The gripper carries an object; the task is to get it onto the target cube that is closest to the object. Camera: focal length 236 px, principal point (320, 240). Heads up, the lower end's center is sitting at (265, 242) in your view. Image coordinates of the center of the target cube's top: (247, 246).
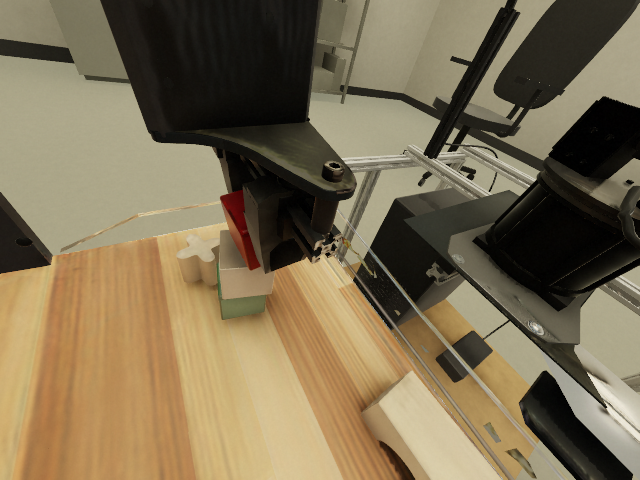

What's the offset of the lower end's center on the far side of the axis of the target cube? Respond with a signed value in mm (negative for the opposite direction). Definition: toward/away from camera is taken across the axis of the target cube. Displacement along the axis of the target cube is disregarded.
-2
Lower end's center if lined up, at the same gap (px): (247, 239)
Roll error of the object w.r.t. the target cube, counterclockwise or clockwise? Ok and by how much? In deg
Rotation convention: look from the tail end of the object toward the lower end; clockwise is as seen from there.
17° counterclockwise
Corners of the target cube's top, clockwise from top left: (219, 229), (269, 227), (277, 265), (218, 269)
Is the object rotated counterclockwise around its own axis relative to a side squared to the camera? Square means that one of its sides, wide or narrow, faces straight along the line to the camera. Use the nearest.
Yes
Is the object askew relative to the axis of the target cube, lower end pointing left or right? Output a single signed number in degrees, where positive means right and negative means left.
8
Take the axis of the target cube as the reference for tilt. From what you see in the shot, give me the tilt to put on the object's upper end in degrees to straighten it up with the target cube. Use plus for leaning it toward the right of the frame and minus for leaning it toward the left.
8°
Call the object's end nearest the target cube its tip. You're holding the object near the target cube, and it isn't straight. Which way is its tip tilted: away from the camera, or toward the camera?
away
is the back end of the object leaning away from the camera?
no
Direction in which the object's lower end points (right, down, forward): [-0.09, 0.65, 0.75]
